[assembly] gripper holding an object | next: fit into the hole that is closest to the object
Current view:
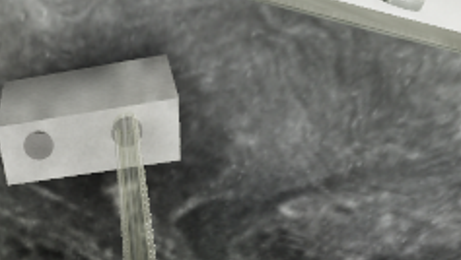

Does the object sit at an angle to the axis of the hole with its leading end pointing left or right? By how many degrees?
1° right
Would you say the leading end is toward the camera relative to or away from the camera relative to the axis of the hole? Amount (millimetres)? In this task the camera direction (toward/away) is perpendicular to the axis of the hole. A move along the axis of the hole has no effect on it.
4.7 mm toward
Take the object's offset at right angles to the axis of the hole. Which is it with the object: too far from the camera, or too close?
Too close to the camera, 4.7 mm.
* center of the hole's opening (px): (126, 132)
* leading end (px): (125, 122)
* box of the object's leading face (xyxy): [113, 110, 138, 134]
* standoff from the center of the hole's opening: 2.0 mm
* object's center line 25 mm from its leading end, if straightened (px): (129, 150)
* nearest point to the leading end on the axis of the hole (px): (127, 134)
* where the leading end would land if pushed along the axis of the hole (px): (125, 120)
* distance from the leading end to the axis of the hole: 4.7 mm
